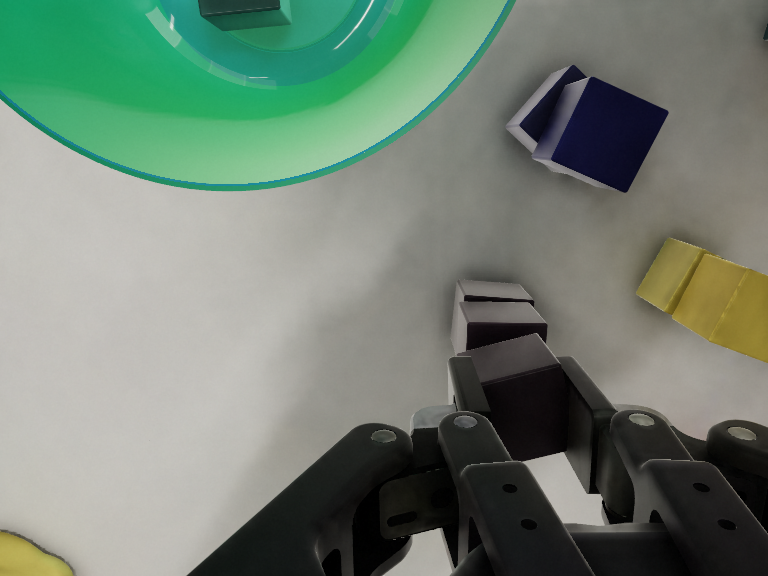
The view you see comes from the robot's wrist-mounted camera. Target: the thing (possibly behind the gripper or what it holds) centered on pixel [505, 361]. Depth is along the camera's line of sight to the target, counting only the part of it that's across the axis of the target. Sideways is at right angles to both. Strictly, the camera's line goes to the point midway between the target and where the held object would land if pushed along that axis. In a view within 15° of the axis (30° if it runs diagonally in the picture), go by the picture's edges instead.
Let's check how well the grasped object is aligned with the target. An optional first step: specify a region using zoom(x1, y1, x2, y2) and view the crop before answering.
zoom(410, 280, 580, 450)
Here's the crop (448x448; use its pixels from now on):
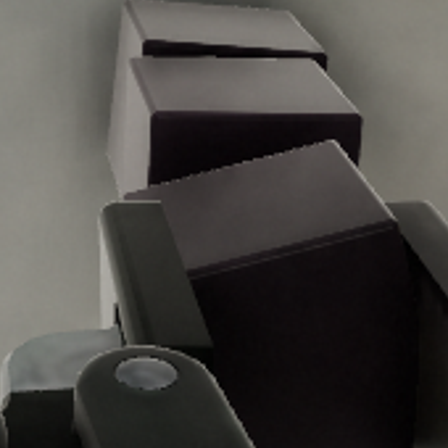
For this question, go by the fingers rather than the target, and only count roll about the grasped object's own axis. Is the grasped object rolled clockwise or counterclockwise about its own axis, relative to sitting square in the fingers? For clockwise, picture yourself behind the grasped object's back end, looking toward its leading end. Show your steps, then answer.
Across its leading end, its midline runs from [145, 290] to [357, 237]
Square in the fingers, that would run from [142, 264] to [359, 263]
So it's rolled about 15° counterclockwise
Answer: Counterclockwise
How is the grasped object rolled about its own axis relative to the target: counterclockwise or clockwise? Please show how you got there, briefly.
Across its leading end, its midline runs from [145, 290] to [357, 237]
Matched to the target, that would run from [142, 262] to [359, 265]
So it's rolled about 16° counterclockwise
Answer: Counterclockwise
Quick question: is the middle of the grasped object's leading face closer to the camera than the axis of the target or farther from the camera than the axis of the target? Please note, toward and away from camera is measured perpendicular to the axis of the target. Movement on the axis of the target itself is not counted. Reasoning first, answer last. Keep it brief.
Leading end at [250, 263], target at [252, 213]
Gap along the axis ≈ 8.2 mm
Pushed straight on, it lands at [237, 236]
Its miss has a component of 14.3 px farther from the camera
Scale that way ≈ 7.59 px/mm
Offset = 14.3 / 7.59 = 1.9 mm
Answer: Farther
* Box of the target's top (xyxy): [142, 112, 366, 312]
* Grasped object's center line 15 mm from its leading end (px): [278, 320]
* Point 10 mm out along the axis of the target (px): [269, 246]
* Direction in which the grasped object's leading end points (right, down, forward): [0.01, -0.24, 0.97]
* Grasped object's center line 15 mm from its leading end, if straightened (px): [278, 320]
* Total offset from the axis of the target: 3.4 mm
